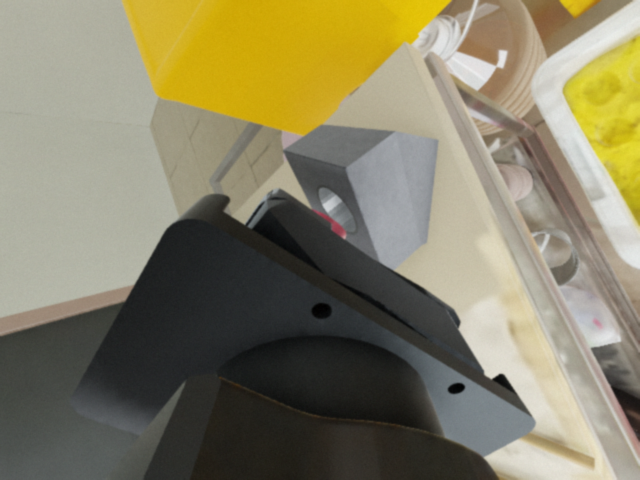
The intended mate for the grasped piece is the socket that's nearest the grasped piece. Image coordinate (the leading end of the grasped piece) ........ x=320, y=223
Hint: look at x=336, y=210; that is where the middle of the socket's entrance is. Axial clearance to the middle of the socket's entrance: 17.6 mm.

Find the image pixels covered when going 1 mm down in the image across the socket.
1.5
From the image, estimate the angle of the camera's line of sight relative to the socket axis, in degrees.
69.6°
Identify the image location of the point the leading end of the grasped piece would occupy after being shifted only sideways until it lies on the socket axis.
x=315, y=226
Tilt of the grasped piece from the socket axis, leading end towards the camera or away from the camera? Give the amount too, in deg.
Away, 4.3°
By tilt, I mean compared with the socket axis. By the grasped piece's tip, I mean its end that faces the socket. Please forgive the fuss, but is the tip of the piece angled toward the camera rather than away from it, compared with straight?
No
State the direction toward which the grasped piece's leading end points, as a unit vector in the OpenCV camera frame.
[0.46, -0.84, 0.28]
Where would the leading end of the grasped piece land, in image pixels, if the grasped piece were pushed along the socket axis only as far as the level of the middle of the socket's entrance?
x=342, y=206
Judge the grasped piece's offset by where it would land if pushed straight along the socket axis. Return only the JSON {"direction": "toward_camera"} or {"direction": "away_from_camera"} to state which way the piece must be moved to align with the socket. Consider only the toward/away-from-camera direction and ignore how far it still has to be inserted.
{"direction": "away_from_camera"}
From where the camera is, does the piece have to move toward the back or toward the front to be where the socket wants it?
back
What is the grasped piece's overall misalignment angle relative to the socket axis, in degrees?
21.8°
